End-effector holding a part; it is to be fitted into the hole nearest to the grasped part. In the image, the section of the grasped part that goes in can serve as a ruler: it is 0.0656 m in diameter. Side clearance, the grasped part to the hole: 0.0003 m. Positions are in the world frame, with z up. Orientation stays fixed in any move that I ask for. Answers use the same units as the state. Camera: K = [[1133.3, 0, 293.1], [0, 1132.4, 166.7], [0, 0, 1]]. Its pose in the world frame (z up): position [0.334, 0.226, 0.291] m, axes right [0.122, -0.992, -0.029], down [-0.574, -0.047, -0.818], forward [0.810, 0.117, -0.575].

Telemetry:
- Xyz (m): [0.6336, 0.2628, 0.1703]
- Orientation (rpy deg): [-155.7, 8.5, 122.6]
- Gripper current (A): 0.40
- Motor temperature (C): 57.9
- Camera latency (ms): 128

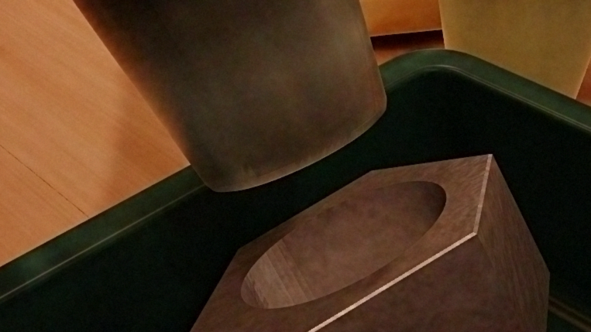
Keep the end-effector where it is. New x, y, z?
[0.6336, 0.2628, 0.1703]
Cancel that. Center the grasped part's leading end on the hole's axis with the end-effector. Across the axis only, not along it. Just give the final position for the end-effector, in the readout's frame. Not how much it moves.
[0.6351, 0.2651, 0.1687]
